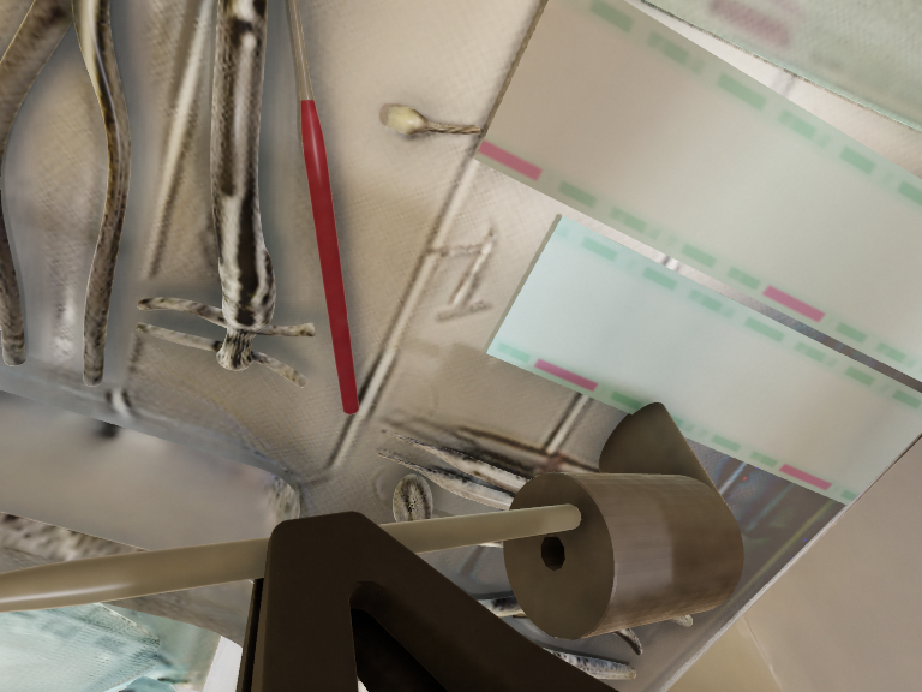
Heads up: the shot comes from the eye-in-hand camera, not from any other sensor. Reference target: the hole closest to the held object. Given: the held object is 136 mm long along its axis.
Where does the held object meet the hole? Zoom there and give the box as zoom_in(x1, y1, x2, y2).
zoom_in(480, 430, 680, 630)
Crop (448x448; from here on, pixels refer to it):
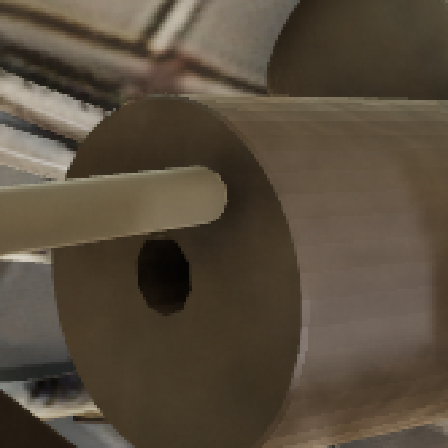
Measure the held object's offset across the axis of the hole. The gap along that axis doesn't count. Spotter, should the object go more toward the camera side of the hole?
No
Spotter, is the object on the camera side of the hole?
Yes
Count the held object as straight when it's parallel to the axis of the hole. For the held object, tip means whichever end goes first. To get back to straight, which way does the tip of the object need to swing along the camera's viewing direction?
Toward the camera
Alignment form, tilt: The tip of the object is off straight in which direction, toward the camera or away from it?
The tip is off straight by 2° away from the camera.
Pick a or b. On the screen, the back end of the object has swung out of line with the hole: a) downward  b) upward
a
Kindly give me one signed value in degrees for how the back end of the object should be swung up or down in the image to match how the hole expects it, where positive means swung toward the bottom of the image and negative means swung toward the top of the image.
-3°
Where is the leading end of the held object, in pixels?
(209, 193)
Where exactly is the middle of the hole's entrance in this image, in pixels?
(162, 275)
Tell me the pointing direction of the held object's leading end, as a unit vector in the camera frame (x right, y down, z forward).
[0.79, 0.10, 0.61]
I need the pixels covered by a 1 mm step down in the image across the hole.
10.4
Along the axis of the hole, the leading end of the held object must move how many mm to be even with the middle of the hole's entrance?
1.9 mm
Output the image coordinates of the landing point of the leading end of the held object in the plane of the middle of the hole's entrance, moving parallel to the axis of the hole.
(222, 193)
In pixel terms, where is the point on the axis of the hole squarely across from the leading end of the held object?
(149, 276)
